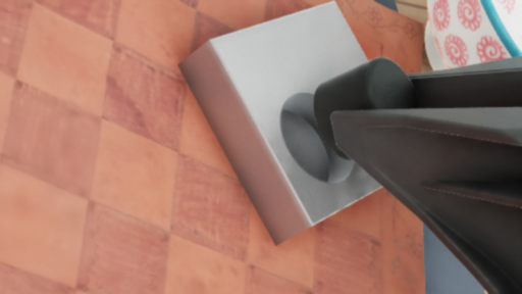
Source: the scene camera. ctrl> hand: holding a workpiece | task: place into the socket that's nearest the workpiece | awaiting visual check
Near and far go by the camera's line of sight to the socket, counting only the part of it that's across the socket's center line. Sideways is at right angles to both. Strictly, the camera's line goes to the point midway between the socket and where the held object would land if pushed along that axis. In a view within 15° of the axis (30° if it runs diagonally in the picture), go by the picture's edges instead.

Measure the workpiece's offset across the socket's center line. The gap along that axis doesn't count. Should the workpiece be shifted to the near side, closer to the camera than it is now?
Yes

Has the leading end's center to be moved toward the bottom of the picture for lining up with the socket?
yes

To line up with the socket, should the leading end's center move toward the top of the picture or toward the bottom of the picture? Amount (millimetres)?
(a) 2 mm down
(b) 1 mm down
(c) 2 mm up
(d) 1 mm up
b

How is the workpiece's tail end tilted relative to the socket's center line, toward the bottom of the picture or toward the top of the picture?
down

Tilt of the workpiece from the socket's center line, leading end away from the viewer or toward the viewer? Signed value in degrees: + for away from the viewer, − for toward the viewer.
-6

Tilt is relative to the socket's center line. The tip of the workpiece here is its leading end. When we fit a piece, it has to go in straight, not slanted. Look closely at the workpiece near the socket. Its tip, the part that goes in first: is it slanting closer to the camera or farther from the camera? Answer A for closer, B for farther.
A
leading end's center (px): (339,121)
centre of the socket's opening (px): (318,137)
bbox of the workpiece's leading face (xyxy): [312, 81, 365, 161]
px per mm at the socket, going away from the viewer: 1.9
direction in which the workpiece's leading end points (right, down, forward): [-0.74, 0.32, 0.59]
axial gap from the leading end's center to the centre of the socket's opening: 4 mm
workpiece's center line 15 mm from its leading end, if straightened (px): (369,102)
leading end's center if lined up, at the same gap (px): (326,132)
